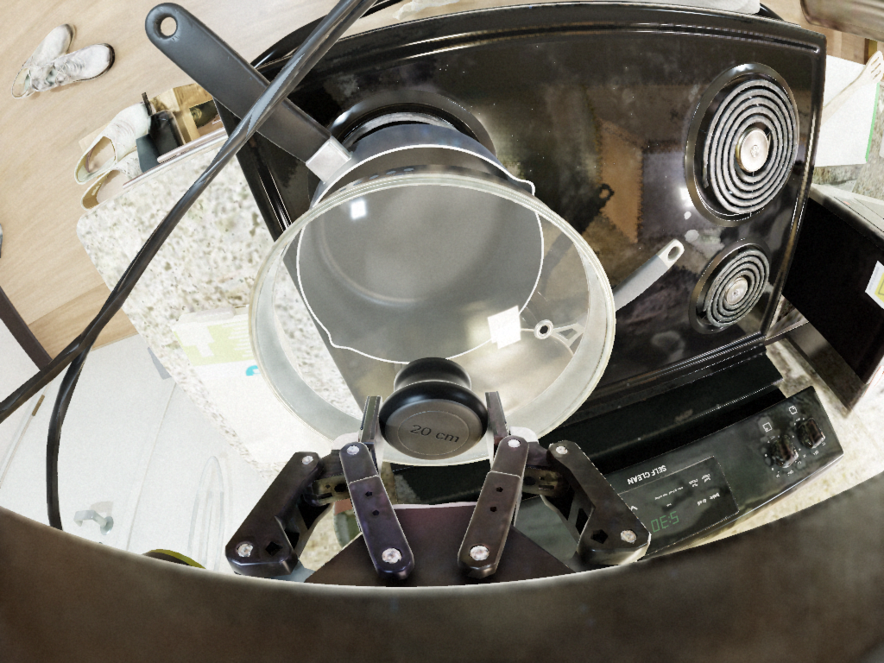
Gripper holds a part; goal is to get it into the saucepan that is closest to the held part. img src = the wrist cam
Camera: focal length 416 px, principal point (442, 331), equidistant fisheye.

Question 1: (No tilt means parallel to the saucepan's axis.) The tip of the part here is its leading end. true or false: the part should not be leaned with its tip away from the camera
true
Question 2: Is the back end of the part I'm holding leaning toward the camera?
Yes.
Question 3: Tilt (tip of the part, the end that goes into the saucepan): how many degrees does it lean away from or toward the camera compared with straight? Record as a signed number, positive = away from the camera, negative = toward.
4°
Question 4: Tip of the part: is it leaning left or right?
Right.
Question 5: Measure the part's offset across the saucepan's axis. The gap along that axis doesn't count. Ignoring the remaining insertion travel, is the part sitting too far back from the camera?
No.
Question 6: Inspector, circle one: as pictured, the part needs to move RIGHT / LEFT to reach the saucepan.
Right
